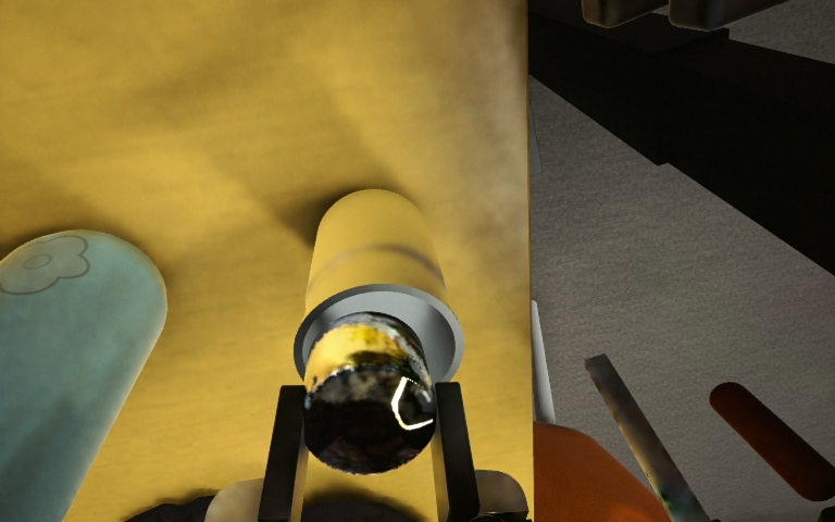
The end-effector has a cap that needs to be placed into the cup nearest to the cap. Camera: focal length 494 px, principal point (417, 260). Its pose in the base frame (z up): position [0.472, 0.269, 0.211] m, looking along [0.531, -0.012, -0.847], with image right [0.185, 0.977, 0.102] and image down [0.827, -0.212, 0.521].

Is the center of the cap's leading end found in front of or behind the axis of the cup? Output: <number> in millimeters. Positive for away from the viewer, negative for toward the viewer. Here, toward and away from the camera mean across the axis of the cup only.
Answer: -3.2
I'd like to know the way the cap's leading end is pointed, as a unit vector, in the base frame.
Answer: [0.14, -0.06, -0.99]
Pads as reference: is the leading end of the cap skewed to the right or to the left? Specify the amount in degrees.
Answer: Left, 2°
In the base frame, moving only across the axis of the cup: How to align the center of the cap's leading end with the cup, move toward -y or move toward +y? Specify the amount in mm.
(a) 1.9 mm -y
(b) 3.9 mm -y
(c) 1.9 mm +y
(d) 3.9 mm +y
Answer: d
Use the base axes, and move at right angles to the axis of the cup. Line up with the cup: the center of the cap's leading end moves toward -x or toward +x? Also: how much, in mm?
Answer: +x, 4.0 mm
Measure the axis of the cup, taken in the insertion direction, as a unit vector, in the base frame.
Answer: [0.00, 0.00, -1.00]
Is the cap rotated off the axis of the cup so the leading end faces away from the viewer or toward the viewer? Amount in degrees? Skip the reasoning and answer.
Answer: Away, 9°
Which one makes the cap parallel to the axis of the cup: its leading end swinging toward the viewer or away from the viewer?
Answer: Toward
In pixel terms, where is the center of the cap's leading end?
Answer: (366, 361)
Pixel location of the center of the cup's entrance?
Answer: (380, 352)
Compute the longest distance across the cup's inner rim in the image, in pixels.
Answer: 152 px
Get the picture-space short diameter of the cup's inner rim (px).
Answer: 114 px
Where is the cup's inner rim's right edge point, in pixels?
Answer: (455, 347)
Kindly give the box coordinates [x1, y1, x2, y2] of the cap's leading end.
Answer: [307, 310, 423, 408]
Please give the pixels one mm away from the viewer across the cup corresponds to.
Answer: 2.2
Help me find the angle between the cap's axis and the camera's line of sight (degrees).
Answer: 34°
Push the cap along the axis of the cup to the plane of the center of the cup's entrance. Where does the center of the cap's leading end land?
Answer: (366, 345)
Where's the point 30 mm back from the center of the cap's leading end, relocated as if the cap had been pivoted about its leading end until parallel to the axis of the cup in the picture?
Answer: (368, 438)
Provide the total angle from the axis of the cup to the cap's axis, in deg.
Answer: 9°
